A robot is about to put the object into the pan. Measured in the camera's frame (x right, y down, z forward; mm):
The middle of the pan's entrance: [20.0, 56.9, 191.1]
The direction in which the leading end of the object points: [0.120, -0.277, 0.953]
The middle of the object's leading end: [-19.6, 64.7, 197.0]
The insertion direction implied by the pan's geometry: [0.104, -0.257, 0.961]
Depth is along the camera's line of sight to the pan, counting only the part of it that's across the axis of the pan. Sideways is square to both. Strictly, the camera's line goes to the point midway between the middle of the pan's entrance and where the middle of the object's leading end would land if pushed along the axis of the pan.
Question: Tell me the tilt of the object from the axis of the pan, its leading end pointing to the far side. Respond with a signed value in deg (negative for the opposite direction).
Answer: -1

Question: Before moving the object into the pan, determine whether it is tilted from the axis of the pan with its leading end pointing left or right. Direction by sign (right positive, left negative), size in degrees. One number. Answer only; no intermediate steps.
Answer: 1

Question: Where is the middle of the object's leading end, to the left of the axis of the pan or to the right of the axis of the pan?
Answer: Left

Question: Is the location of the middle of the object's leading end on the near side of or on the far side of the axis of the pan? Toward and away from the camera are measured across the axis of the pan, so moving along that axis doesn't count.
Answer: Far side
